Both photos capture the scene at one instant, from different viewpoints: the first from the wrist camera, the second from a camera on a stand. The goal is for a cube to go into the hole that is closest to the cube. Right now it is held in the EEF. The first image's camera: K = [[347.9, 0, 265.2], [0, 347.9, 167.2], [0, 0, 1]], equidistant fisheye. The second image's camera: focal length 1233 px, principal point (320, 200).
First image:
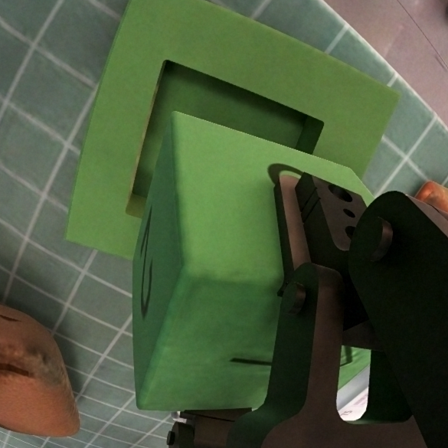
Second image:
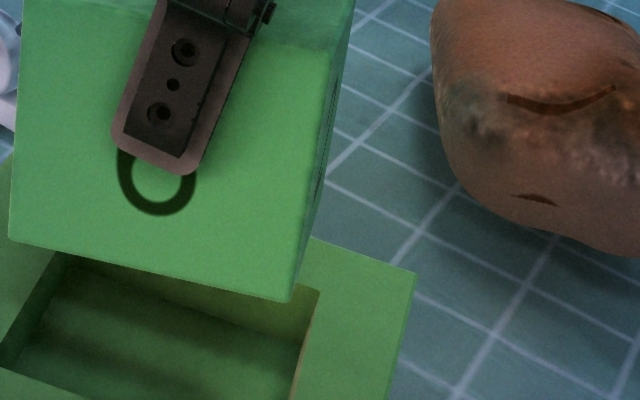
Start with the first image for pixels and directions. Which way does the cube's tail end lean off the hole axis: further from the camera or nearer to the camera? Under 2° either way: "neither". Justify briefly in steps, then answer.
Leading end at (237, 216)
50 mm back along its center line: (273, 326)
If it were straight, that would be at (265, 303)
The difference has a component of 27.4 px further from the camera
At about 2.47 px/mm, that's 27.4 / 2.47 = 11.1 mm
Its tail end leans asin(11.1 / 50) = 13° that way, so its leading end points nearer to the camera
So: further
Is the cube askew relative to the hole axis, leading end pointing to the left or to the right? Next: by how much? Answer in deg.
0°
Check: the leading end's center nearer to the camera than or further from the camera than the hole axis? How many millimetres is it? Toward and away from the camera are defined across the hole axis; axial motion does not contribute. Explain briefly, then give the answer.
The first image: leading end at (237, 216), hole at (222, 167)
The second image: leading end at (177, 219), hole at (170, 324)
Let g be the gap along the axis, d the offset away from the first image's camera, and s the offset to the right in the first image
s ≈ 0.7 mm
In the first image it looks 19.5 mm out along the axis: 0.35 g + 0.94 d - 0.01 s = 19.5
In the second image it looks 27.8 mm out along the axis: 0.75 g + 0.59 d - 0.3 s = 27.8
Solving: g = 29.7 mm, d = 9.7 mm
So: 9.7 mm further
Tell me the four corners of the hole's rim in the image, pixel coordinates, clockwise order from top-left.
(165, 58), (330, 123), (269, 253), (117, 211)
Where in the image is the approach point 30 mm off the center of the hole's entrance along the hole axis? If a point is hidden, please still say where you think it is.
(229, 195)
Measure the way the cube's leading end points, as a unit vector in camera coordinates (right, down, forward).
[-0.26, -0.53, 0.81]
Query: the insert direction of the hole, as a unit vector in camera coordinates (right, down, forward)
[-0.21, -0.34, 0.92]
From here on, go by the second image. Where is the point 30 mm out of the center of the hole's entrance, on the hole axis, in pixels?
(191, 241)
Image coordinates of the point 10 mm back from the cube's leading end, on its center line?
(182, 185)
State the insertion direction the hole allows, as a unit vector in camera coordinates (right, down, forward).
[-0.26, 0.79, 0.56]
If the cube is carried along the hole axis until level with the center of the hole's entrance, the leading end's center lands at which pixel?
(157, 301)
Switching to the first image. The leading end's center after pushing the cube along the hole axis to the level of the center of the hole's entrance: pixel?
(228, 185)
